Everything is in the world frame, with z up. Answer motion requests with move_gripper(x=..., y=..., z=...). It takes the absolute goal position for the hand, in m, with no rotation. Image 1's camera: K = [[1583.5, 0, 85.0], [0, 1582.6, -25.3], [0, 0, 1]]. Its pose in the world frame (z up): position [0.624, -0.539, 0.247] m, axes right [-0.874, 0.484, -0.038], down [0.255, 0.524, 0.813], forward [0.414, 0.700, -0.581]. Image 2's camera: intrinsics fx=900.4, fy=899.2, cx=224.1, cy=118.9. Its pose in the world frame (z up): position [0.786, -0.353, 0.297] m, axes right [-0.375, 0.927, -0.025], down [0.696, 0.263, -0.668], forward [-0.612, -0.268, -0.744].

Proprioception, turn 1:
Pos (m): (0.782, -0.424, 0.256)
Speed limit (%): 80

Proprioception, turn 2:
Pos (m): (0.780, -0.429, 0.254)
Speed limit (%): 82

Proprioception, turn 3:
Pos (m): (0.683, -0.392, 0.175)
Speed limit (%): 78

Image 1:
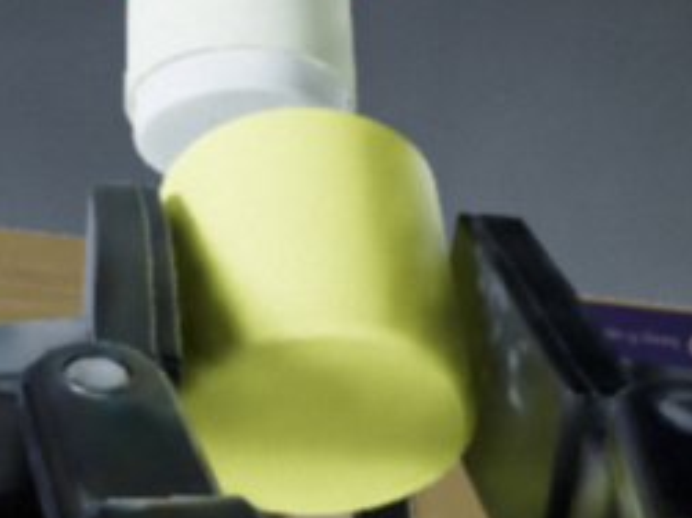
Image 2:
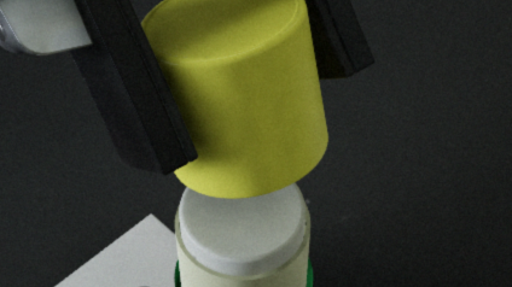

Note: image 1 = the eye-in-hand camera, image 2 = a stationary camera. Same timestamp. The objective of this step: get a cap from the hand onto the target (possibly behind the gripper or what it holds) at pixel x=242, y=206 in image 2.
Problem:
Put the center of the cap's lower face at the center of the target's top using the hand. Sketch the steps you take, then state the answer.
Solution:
Now at (0.683, -0.392, 0.175)
Move by (0.007, 0.001, -0.010)
x: 0.683 + 0.007 = 0.690
y: -0.392 + 0.001 = -0.391
z: 0.175 - 0.010 = 0.165
=> move_gripper(x=0.690, y=-0.391, z=0.165)

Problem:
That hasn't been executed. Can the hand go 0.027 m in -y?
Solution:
move_gripper(x=0.683, y=-0.419, z=0.175)
